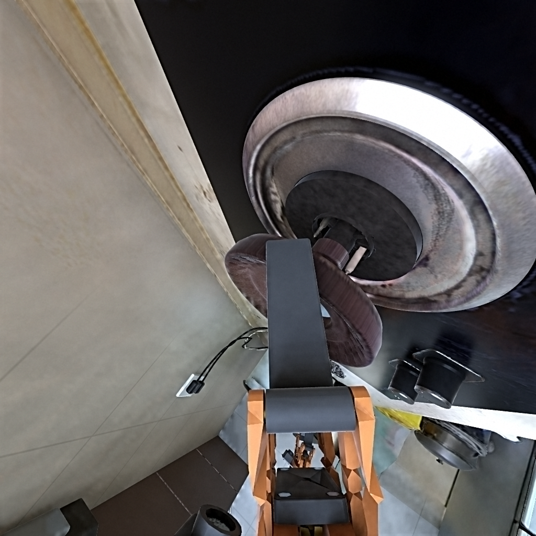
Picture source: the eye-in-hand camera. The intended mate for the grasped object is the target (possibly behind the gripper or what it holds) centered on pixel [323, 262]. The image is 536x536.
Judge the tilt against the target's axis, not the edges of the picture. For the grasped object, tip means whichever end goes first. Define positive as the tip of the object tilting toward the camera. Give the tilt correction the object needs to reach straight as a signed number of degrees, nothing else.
4.0
